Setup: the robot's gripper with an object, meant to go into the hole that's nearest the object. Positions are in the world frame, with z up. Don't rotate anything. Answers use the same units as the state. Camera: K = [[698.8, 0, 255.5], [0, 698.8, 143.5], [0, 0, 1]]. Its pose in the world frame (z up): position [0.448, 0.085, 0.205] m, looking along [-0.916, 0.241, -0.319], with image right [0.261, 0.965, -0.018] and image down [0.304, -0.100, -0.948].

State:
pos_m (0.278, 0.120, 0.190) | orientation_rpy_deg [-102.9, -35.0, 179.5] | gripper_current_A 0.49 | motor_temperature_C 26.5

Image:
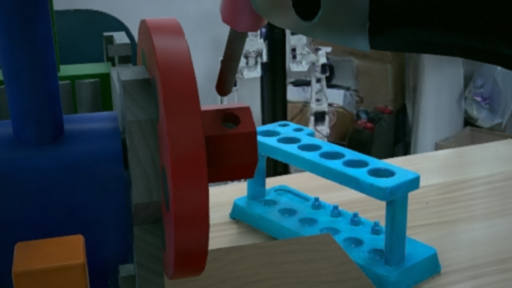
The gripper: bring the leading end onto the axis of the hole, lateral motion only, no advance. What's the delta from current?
(0.007, 0.001, -0.006)
